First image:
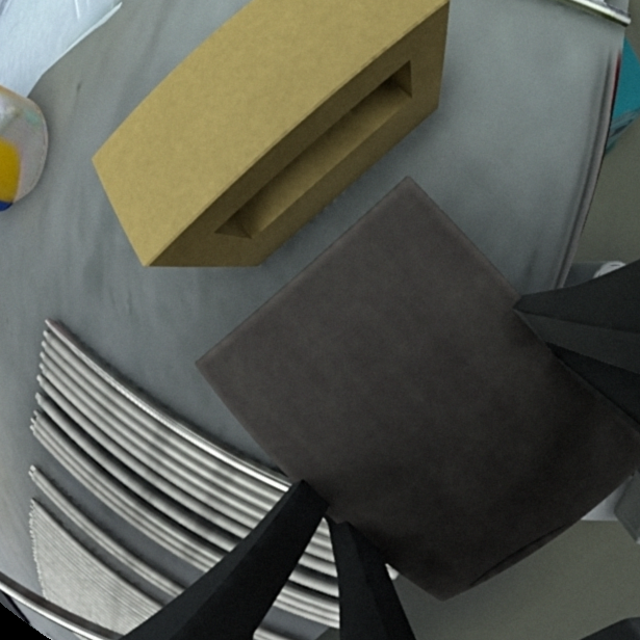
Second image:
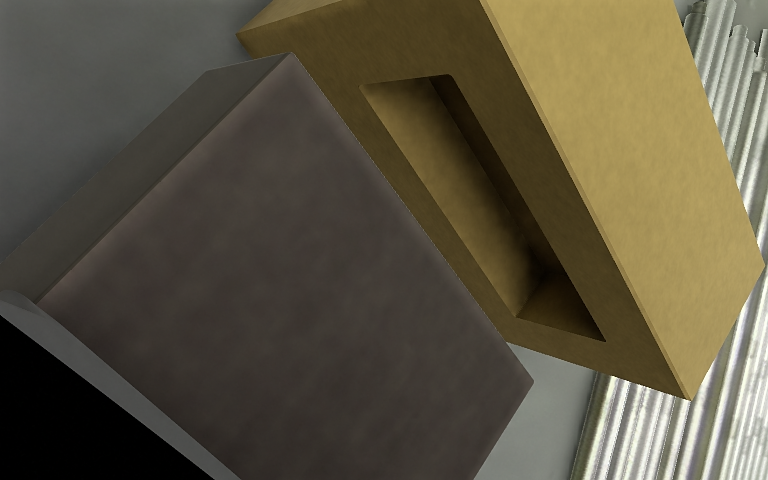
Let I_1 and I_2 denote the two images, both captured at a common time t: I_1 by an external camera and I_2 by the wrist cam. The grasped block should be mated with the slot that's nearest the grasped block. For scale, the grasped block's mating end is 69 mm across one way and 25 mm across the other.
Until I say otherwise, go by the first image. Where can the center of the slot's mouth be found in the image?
(322, 157)
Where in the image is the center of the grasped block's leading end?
(306, 277)
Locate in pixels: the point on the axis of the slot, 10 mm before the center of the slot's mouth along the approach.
(344, 183)
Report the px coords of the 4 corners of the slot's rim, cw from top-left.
(213, 232), (410, 59), (412, 98), (252, 239)
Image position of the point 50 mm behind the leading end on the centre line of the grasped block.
(437, 422)
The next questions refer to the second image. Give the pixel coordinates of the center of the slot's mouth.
(489, 221)
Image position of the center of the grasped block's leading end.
(385, 237)
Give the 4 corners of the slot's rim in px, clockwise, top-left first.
(356, 85), (450, 73), (607, 342), (513, 316)
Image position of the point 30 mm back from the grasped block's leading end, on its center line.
(261, 390)
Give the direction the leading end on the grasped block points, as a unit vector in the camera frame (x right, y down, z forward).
[0.59, -0.73, 0.35]
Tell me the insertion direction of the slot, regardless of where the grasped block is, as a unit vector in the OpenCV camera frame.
[0.60, -0.72, 0.35]
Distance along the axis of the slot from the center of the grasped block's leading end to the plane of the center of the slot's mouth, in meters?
0.0248 m
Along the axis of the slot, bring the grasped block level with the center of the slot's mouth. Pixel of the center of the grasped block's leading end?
(472, 133)
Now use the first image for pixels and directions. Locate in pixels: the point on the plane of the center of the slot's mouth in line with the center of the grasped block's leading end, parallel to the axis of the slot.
(250, 204)
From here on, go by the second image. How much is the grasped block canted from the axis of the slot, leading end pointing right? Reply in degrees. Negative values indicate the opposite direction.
-1.2
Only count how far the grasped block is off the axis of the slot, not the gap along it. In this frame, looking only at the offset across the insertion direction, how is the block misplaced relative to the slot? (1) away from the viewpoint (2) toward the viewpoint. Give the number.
2
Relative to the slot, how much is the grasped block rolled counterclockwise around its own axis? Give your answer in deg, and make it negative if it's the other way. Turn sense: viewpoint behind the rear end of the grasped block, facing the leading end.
-0.5
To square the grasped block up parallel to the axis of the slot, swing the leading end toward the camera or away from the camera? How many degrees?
Away, 0.2 degrees
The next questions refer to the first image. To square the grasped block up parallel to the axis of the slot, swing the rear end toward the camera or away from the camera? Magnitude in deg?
Away, 0.7 degrees
